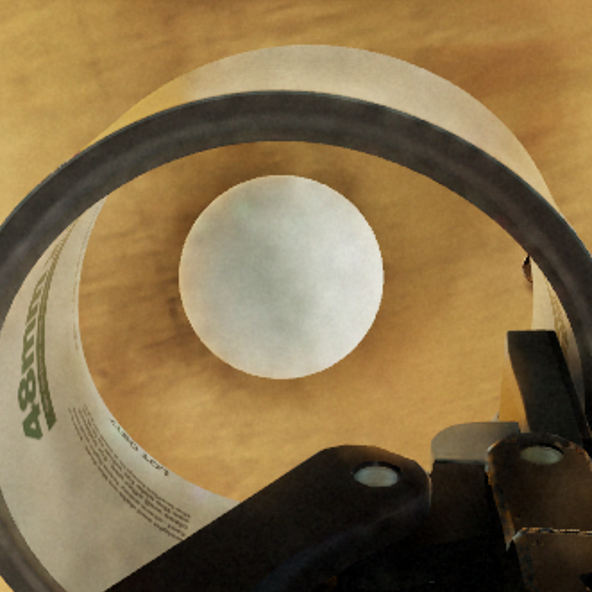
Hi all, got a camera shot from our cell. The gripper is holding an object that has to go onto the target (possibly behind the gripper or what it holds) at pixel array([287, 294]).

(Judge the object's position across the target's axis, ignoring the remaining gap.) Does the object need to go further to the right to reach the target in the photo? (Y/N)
N
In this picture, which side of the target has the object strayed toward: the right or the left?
It has strayed toward the right.
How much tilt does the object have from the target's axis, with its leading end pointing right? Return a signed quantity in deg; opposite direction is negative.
8
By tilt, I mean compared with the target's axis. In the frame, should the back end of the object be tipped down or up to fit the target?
up
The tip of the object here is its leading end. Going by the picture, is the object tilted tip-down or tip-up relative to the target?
tip-up
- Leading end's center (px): [302, 306]
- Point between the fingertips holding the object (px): [579, 390]
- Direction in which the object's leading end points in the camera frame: [0.00, -0.31, 0.95]
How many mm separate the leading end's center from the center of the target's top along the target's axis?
Can't tell exactly from nearly end-on: roughly 0 to 19 mm. A look from the side would settle it.
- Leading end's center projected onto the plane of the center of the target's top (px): [298, 296]
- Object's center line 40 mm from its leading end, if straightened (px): [323, 359]
